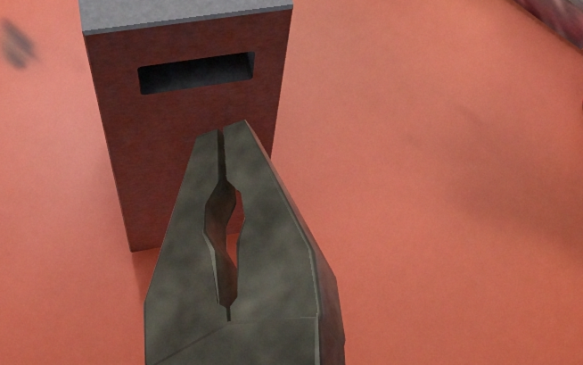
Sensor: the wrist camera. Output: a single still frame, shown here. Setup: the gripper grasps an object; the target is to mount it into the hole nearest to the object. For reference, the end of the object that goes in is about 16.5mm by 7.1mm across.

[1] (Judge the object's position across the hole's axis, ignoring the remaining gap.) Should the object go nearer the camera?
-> No
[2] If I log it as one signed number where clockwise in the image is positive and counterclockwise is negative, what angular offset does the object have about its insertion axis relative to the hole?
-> -24°
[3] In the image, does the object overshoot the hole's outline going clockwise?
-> No.
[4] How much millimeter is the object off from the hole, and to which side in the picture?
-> 3 mm to the right
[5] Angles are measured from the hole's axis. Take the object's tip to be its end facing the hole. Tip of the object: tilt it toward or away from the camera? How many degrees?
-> Toward, 11°
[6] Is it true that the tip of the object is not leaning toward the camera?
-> Yes
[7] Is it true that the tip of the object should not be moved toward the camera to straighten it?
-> No
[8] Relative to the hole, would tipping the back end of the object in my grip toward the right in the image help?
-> Yes
